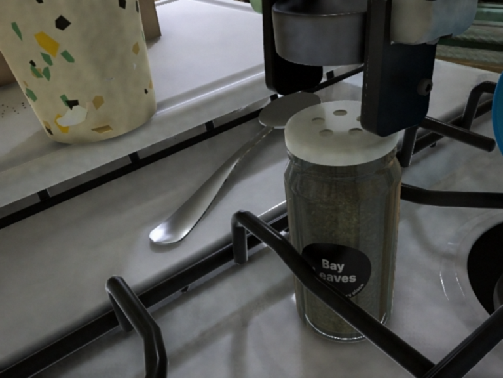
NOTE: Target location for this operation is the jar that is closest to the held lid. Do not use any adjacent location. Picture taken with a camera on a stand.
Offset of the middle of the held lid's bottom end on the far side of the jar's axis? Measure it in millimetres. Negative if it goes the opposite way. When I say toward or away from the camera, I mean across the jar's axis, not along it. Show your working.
Bottom at [344, 43], jar at [340, 122]
Gap along the axis ≈ 27.2 mm
Pushed straight on, it lands at [345, 120]
Its miss has a component of 1.9 px farther from the camera
Scale that way ≈ 1.3 px/mm
Offset = 1.9 / 1.3 = 1.5 mm
Answer: 1.5
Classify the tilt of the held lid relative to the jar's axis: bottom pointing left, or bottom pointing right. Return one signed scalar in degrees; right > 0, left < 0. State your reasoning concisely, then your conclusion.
Bottom at [344, 43]
10 mm back along its center line: [343, 10]
If it were straight, that would be at [344, 10]
The difference has a component of 0.5 px left
At about 3.35 px/mm, that's 0.5 / 3.35 = 0.1 mm
Its tail end leans asin(0.1 / 10) = 1° that way, so its bottom points right
Answer: 1
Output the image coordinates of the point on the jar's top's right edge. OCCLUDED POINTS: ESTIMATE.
[399, 120]
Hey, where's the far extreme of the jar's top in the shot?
[340, 99]
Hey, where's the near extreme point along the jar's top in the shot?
[340, 151]
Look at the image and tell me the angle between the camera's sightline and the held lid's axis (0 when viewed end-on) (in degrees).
73
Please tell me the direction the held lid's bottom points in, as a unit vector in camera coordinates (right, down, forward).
[0.14, 0.83, 0.54]
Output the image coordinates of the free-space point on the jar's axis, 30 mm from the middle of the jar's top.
[338, 36]
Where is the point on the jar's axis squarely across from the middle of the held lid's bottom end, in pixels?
[338, 44]
